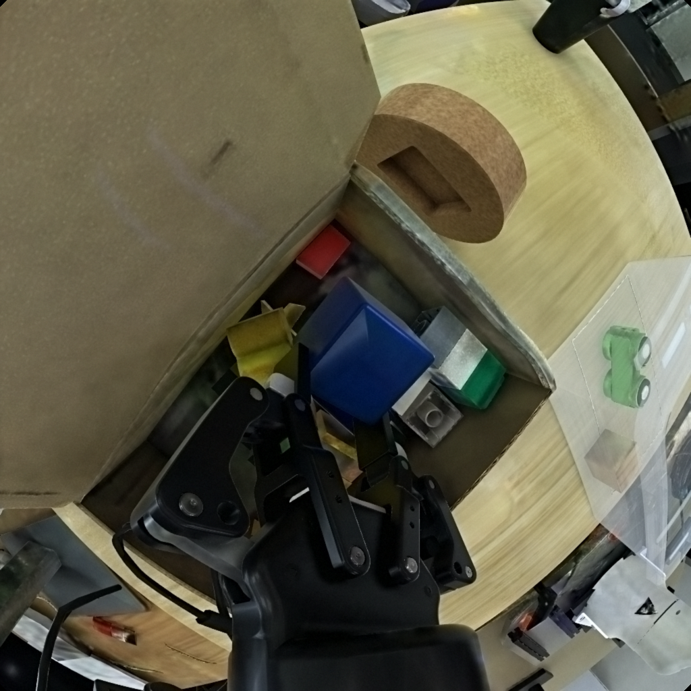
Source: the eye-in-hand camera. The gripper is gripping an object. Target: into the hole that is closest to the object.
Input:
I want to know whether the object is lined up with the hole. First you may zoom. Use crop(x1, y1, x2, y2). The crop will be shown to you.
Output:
crop(281, 100, 691, 510)
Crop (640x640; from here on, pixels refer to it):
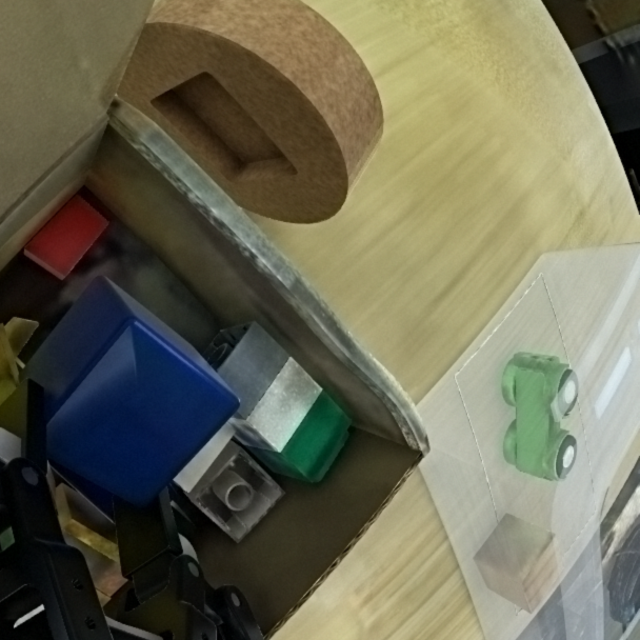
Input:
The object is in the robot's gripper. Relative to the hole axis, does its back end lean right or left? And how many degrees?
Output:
4° left
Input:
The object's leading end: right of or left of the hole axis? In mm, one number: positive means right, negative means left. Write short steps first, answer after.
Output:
Leading end at (169, 333), hole at (220, 133)
Gap along the axis ≈ 75.8 mm
Pushed straight in, it lands at (289, 165)
Its miss has a component of 74.0 px right
Scale that way ≈ 2.75 px/mm
Offset = 74.0 / 2.75 = 26.9 mm
So: 26.9
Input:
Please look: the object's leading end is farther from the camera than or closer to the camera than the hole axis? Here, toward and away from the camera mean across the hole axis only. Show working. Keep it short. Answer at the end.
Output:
Leading end at (169, 333), hole at (220, 133)
Gap along the axis ≈ 75.8 mm
Pushed straight in, it lands at (289, 165)
Its miss has a component of 15.6 px closer to the camera
Scale that way ≈ 1.32 px/mm
Offset = 15.6 / 1.32 = 11.8 mm
So: Closer
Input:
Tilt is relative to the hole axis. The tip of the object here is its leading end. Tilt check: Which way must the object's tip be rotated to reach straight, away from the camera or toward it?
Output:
The tip must be rotated 13° away from the camera.
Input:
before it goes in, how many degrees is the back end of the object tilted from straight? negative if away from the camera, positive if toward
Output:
-13°
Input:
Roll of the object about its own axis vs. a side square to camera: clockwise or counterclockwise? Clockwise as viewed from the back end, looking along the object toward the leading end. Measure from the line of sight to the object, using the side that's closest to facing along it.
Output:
Clockwise
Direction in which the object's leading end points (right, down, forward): [0.63, -0.74, -0.23]
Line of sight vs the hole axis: 61°
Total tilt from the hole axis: 14°
